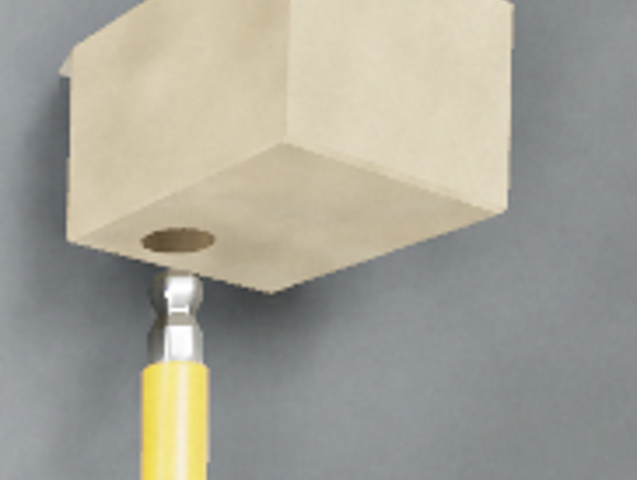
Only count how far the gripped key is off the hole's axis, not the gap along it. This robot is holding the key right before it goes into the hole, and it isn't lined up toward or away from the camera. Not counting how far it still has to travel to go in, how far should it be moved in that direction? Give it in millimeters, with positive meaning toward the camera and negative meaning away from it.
-4.8 mm

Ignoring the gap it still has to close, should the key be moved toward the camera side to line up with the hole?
No

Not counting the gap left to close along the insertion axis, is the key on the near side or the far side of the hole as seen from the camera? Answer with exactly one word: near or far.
near
